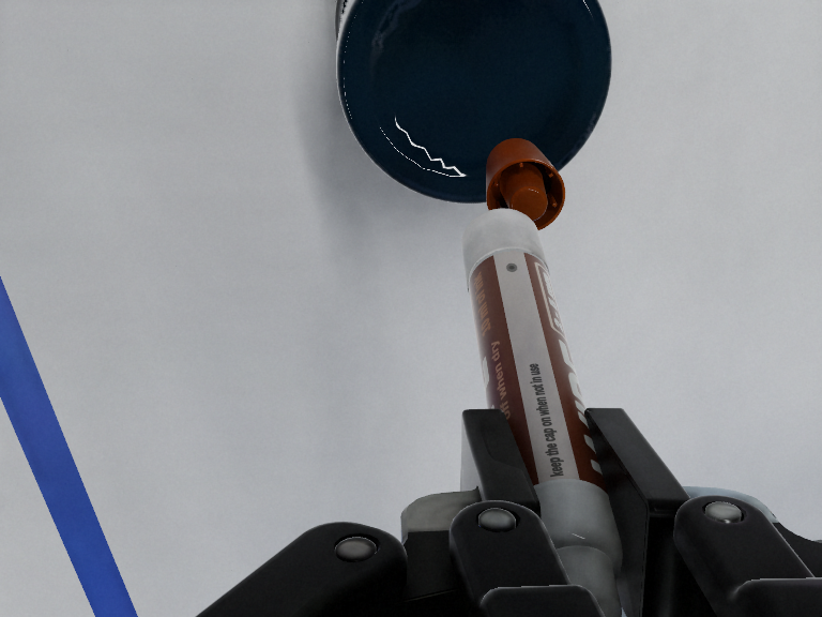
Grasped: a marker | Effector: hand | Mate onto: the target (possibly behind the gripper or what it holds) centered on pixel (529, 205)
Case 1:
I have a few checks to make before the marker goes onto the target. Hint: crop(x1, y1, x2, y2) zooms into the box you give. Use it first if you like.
crop(390, 170, 580, 360)
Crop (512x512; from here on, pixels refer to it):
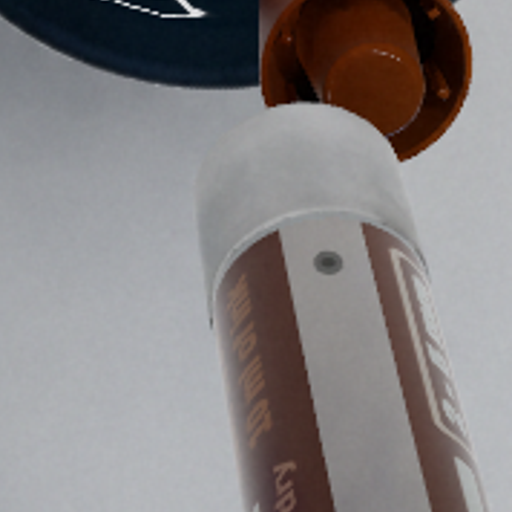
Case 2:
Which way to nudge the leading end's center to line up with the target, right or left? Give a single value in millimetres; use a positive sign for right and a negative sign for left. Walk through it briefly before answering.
Leading end at (296, 192), target at (375, 94)
Gap along the axis ≈ 5.9 mm
Pushed straight on, it lands at (289, 165)
Its miss has a component of 102.8 px left
Scale that way ≈ 11.7 px/mm
Offset = 102.8 / 11.7 = 8.8 mm
So: 8.8
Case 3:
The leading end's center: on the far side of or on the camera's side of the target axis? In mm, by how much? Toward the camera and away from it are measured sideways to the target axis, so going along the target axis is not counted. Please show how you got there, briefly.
Leading end at (296, 192), target at (375, 94)
Gap along the axis ≈ 5.9 mm
Pushed straight on, it lands at (289, 165)
Its miss has a component of 41.4 px away from the camera
Scale that way ≈ 10.79 px/mm
Offset = 41.4 / 10.79 = 3.8 mm
So: far side, 3.8 mm
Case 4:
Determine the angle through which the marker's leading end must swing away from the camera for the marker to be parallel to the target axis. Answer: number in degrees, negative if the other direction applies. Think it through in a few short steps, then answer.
If it were straight, the marker would be seen about 24° from end-on
It's seen about 34° from end-on
Its back end leans 34 - 24 = 10° away from the camera, so its leading end points towards the camera
So: 10
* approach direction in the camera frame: [-0.02, -0.45, 0.89]
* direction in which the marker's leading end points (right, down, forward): [-0.04, -0.60, 0.80]
